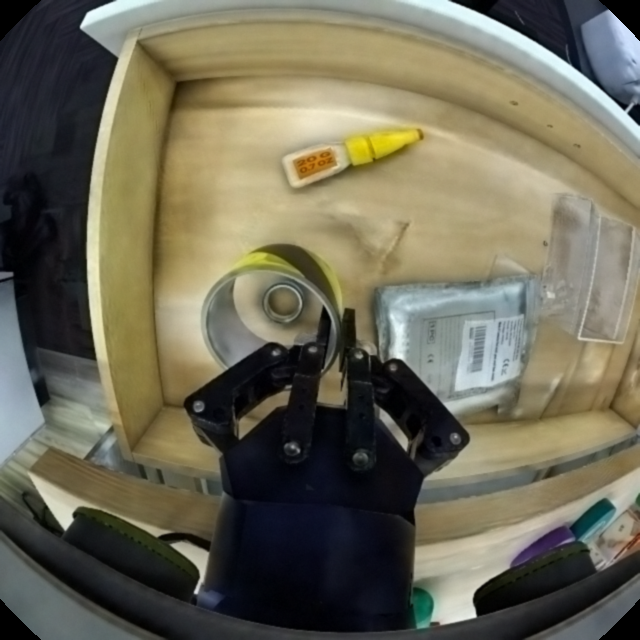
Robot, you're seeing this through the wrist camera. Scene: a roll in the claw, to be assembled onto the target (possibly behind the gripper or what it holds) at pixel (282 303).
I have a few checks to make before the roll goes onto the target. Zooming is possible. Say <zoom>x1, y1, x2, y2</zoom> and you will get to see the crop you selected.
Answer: <zoom>180, 240, 340, 400</zoom>
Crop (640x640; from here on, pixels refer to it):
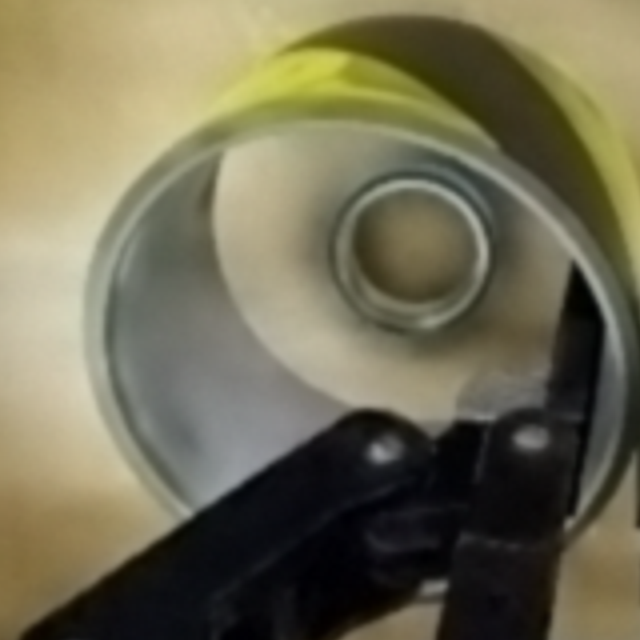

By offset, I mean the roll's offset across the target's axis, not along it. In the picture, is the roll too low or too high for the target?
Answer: It's too high in the picture.

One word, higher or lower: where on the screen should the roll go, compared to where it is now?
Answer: lower

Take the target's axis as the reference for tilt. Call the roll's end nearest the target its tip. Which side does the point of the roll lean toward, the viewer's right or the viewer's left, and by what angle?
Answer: The viewer's right, 6°

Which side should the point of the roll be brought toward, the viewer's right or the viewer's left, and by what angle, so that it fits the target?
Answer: The viewer's left, 6°

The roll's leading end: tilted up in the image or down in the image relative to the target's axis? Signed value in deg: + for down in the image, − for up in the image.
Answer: -11

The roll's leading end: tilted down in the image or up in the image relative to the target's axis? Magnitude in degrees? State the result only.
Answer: Up, 11 degrees
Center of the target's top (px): (411, 254)
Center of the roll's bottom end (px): (413, 241)

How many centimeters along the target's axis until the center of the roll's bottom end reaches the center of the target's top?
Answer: Unclear from nearly end-on: about 0.60 to 3.10 cm. A side view would help.
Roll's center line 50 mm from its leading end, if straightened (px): (383, 317)
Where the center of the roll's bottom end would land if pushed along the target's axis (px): (421, 220)
